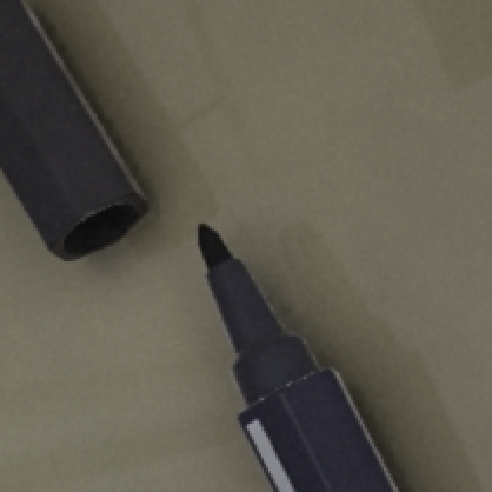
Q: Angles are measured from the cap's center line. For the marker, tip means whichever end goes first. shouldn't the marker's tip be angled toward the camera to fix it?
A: no

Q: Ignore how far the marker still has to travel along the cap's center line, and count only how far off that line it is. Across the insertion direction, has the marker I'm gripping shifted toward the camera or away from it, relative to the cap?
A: It has shifted toward the camera.

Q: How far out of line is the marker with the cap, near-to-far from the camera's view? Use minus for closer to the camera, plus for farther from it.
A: -8.6 mm

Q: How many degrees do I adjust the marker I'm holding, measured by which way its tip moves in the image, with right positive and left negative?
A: -4°

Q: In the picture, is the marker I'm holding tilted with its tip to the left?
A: No

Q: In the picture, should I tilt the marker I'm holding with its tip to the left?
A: Yes

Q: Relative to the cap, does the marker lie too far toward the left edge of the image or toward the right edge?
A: It lies too far toward the right edge.

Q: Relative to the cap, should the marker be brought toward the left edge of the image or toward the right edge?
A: It should be brought toward the left edge.

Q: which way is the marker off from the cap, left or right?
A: right
